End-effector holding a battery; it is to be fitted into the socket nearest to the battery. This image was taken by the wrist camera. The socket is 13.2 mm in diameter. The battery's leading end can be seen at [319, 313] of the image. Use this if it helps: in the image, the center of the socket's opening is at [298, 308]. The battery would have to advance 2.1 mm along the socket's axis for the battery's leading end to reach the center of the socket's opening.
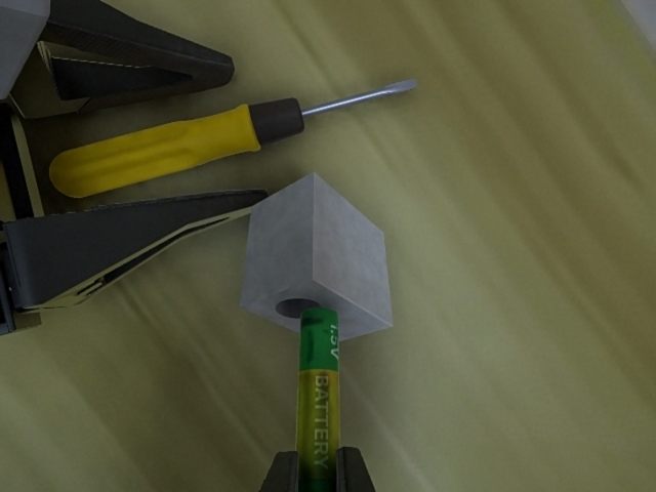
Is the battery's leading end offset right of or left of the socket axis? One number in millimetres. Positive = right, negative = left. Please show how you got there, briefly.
Leading end at [319, 313], socket at [298, 308]
Gap along the axis ≈ 2.1 mm
Pushed straight in, it lands at [319, 306]
Its miss has a component of 20.6 px right
Scale that way ≈ 3.61 px/mm
Offset = 20.6 / 3.61 = 5.7 mm
=> 5.7

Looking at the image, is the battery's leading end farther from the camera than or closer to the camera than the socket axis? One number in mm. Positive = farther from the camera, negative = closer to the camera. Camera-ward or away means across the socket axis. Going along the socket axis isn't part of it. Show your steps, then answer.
Leading end at [319, 313], socket at [298, 308]
Gap along the axis ≈ 2.1 mm
Pushed straight in, it lands at [319, 306]
Its miss has a component of 2.7 px closer to the camera
Scale that way ≈ 1.54 px/mm
Offset = 2.7 / 1.54 = 1.8 mm
=> -1.8

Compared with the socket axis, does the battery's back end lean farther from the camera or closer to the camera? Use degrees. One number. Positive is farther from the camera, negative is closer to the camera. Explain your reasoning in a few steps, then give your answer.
If it were straight, the battery would be seen about 66° from end-on
It's seen about 70° from end-on
Its back end leans 70 - 66 = 4° farther from the camera, so its leading end points closer to the camera
=> 4
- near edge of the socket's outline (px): [298, 298]
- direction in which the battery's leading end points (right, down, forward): [0.00, -0.87, 0.49]
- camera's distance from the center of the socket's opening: 11.5 cm
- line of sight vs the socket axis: 65°
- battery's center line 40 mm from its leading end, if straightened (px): [319, 482]
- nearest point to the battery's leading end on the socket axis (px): [298, 315]
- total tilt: 4°
